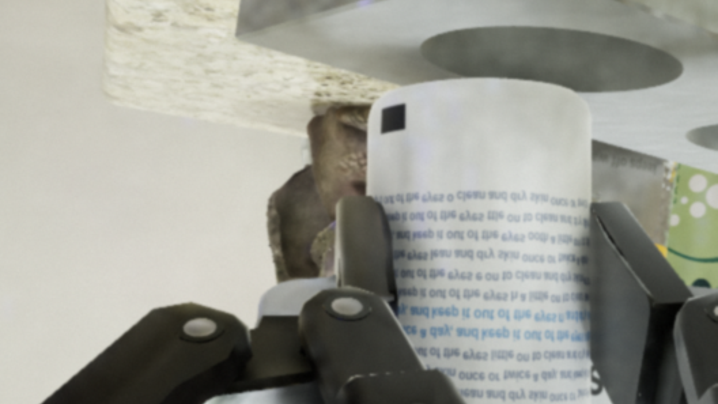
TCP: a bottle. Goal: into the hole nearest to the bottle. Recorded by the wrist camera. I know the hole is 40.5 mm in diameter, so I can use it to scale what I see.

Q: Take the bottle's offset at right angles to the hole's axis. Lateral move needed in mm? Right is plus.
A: 10.4 mm

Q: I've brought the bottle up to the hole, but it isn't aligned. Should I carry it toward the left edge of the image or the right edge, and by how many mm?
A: The right edge, 10.4 mm

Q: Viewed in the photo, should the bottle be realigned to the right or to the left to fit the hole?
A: Right

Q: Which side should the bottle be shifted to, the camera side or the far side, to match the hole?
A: The camera side, 12.3 mm.

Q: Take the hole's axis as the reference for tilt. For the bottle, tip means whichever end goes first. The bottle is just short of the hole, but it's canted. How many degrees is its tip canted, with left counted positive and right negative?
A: +7°

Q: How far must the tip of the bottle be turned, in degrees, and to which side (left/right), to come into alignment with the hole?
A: 7 degrees, right

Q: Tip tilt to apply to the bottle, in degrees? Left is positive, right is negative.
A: -7°
